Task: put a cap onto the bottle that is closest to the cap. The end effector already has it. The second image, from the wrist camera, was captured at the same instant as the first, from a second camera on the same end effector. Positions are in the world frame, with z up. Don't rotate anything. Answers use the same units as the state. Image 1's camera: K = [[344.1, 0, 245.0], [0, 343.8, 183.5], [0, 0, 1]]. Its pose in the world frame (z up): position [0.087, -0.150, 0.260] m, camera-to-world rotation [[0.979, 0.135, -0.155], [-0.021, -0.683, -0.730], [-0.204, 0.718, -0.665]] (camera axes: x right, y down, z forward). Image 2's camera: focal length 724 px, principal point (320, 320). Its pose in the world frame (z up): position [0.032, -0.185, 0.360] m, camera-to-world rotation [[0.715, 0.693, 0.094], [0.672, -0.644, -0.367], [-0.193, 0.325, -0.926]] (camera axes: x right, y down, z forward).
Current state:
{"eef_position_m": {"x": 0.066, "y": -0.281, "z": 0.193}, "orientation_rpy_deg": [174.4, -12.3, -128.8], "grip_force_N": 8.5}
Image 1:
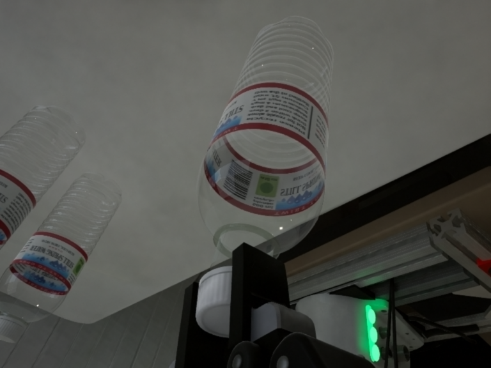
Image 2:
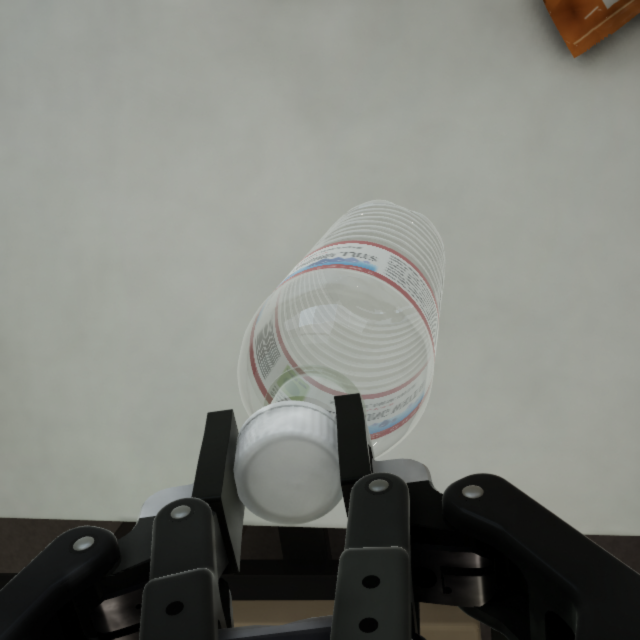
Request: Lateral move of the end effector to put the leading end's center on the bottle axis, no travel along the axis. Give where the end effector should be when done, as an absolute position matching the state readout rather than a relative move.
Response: {"x": 0.067, "y": -0.279, "z": 0.193}
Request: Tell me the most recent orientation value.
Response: [174.4, -12.3, -128.8]
